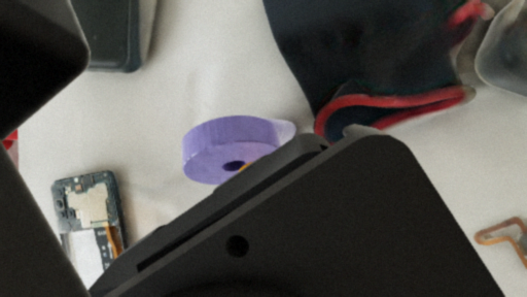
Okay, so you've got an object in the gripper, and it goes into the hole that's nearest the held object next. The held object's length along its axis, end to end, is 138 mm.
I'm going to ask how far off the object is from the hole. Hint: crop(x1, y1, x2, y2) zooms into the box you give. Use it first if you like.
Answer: crop(190, 110, 300, 220)
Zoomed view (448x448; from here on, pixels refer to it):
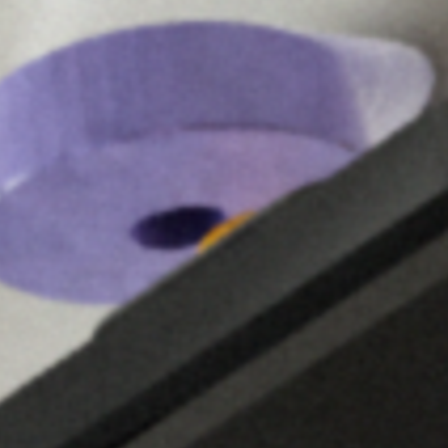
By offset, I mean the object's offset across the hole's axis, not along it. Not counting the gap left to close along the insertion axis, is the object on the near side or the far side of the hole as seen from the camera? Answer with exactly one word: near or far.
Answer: near
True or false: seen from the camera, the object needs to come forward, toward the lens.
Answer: False
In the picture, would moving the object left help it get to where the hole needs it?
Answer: Yes
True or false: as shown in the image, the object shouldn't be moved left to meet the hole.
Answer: False
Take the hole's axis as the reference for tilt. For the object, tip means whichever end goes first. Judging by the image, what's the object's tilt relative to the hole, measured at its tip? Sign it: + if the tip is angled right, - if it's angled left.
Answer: -16°
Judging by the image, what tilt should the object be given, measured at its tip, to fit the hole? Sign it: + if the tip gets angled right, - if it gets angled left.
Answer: 16°
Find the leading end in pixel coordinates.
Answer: (233, 230)
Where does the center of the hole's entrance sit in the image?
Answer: (181, 228)
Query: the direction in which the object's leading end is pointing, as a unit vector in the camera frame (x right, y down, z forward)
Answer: [-0.44, -0.80, 0.41]
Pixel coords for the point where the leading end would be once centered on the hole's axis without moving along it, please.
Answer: (184, 249)
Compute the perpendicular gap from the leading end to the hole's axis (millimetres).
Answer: 7.7 mm
